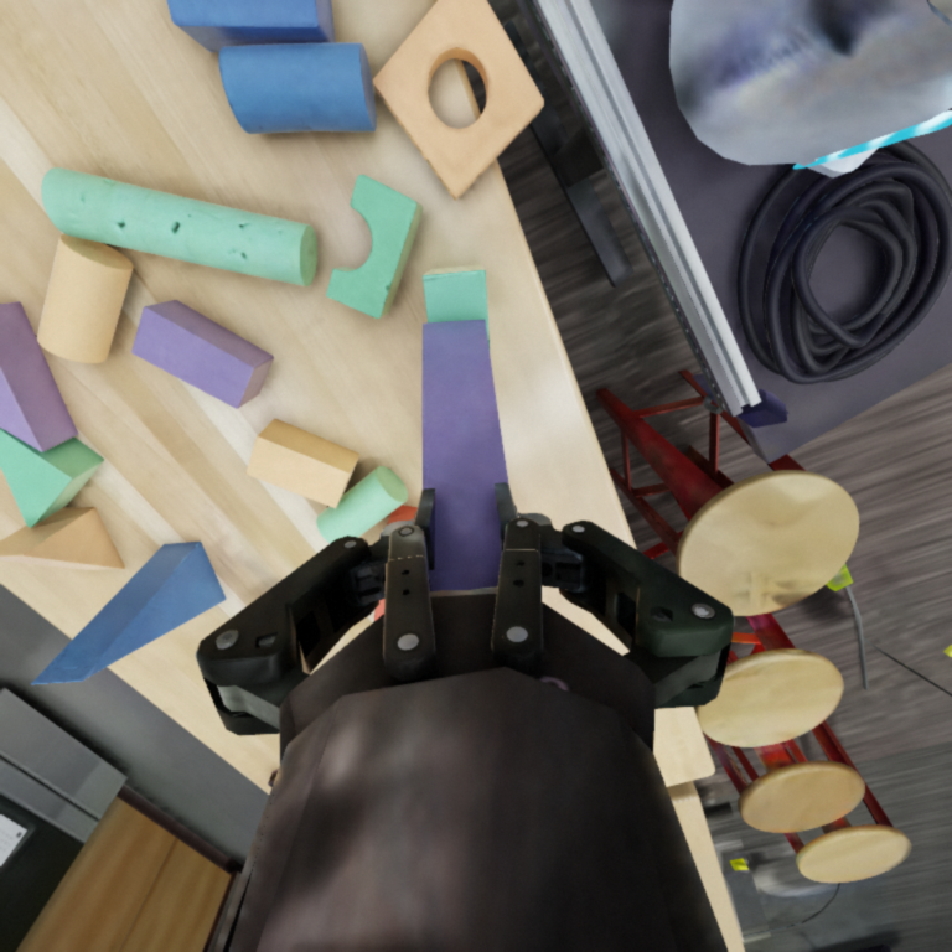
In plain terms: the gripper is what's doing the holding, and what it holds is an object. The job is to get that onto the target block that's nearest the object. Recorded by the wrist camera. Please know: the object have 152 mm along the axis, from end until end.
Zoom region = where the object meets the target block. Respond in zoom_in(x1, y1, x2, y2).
zoom_in(170, 40, 750, 620)
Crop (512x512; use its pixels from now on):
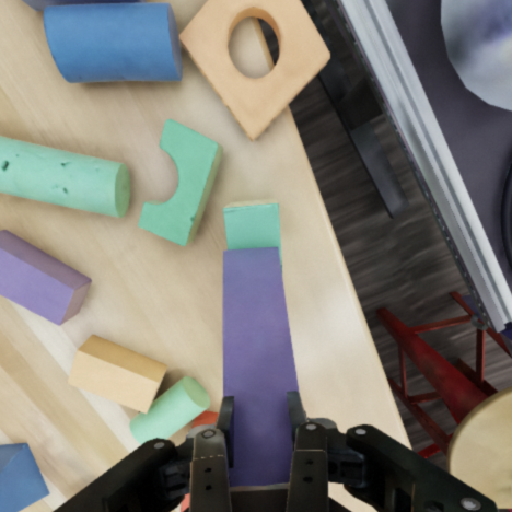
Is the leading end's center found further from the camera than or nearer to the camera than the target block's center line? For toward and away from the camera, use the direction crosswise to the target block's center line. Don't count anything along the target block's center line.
Nearer
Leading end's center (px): (254, 302)
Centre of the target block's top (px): (260, 317)
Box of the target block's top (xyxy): [221, 203, 290, 407]
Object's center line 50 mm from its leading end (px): (253, 325)
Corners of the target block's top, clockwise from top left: (221, 207), (279, 203), (290, 404), (245, 407)
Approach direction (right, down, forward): [-0.02, -0.47, 0.88]
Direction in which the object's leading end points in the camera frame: [-0.02, -0.47, 0.88]
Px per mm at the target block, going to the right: 1.4
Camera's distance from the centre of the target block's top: 29.2 cm
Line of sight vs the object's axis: 16 deg
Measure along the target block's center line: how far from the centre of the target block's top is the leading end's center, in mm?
Can't tell exactly at this size: probably 0 to 25 mm. A closer look would help.
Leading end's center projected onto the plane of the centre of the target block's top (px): (254, 301)
